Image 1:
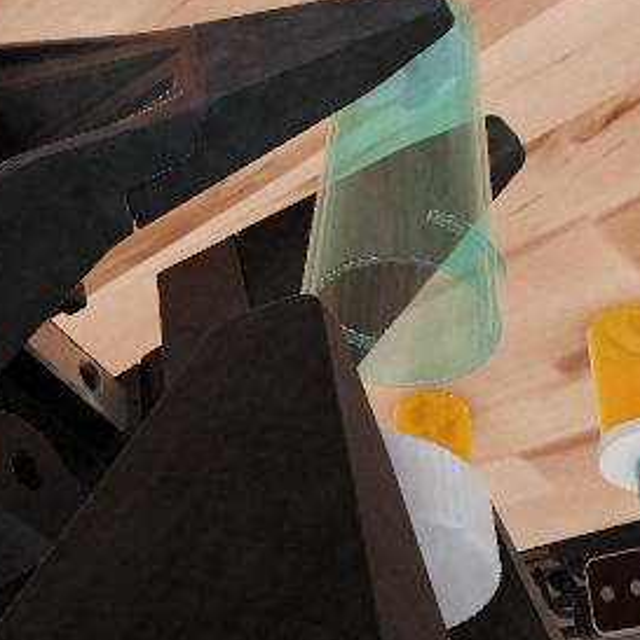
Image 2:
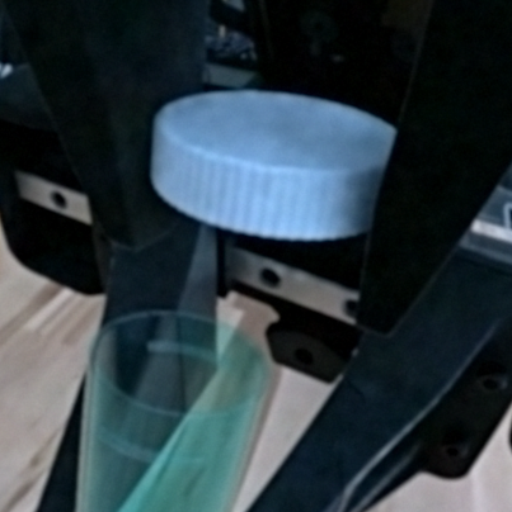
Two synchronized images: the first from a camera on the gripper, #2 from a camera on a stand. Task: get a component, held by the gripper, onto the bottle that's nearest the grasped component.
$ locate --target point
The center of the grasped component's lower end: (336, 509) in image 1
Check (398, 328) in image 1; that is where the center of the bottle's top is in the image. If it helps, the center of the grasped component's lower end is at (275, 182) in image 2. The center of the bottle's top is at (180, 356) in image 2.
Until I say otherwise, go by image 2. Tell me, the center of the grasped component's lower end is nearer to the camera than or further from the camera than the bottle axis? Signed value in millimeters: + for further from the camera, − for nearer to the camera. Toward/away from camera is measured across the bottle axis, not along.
-1
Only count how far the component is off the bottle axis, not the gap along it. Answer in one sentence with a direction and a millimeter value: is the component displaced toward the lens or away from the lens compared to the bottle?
It is displaced 1 mm toward the lens.
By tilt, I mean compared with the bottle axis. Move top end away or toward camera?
away
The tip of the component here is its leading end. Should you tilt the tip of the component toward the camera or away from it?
toward
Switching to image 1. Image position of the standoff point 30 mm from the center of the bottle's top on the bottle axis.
(384, 602)
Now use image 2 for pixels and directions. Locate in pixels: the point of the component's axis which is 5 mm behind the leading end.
(280, 138)
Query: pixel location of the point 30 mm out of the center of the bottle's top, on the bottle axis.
(223, 121)
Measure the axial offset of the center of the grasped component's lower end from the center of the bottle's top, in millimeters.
25
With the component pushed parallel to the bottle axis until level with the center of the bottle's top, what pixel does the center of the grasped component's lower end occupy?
(231, 371)
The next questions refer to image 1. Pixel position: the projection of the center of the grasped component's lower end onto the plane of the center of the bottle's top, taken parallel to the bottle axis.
(358, 296)
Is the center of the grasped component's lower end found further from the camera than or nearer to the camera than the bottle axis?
Nearer
